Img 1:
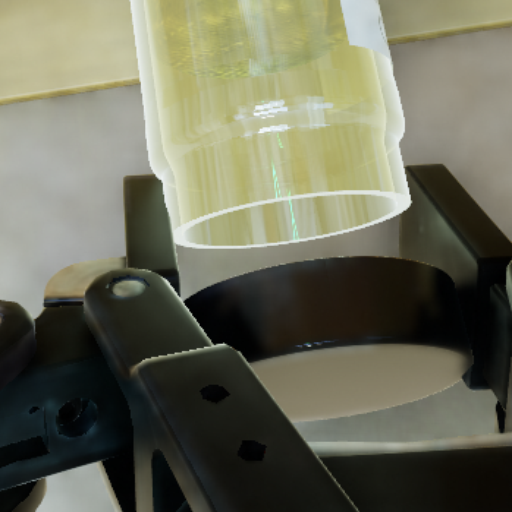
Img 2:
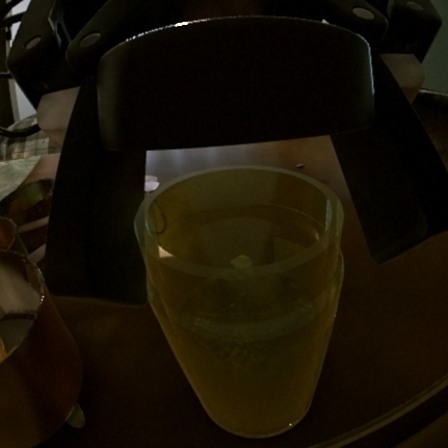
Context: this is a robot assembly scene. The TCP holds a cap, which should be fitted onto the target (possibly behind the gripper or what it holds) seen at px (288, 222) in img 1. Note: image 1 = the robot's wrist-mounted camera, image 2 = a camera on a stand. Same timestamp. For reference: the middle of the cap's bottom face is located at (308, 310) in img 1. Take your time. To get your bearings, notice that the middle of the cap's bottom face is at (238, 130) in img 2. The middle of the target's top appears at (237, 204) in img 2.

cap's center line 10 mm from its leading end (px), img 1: (320, 374)
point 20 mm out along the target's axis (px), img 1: (311, 350)
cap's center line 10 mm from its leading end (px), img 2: (233, 71)
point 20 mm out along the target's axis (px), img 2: (232, 95)
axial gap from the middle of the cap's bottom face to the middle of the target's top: 14.0 mm
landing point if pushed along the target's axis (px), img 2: (241, 204)
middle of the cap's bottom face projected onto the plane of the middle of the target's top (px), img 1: (293, 221)
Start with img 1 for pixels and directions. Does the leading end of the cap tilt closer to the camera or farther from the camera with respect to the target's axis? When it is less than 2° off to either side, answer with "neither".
farther
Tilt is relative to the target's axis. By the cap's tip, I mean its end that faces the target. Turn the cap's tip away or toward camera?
toward
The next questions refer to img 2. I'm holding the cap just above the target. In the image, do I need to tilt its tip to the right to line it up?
No
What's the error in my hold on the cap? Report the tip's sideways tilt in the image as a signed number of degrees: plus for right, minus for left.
3°
